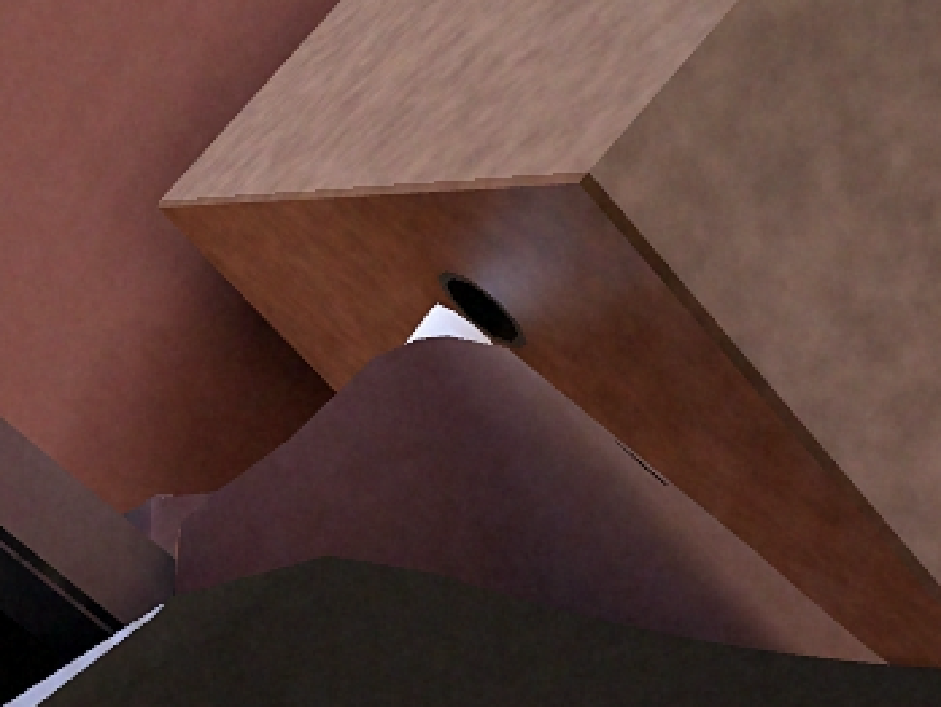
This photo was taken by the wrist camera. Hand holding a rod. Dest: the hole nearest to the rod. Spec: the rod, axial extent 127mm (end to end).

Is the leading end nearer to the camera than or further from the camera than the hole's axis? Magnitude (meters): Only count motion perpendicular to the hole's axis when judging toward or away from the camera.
further, 0.0024 m
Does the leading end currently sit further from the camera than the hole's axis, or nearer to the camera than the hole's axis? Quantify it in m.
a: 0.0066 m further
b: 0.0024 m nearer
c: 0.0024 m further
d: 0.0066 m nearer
c
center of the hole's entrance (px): (482, 310)
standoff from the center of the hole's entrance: 0.0010 m
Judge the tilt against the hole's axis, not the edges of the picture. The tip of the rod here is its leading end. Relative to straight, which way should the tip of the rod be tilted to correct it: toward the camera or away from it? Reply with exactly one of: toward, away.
away
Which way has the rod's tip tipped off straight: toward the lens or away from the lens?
Toward the lens, by 5°.
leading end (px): (465, 328)
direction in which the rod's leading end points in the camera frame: [0.61, -0.79, 0.02]
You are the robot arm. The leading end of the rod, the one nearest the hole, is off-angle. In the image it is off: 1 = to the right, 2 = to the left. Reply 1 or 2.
2
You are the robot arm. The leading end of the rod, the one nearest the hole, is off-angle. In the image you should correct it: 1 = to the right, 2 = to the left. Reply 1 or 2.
1
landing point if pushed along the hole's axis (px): (474, 317)
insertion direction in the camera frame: [0.65, -0.75, 0.11]
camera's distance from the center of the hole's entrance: 13.3 cm
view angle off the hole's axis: 73°
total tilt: 6°
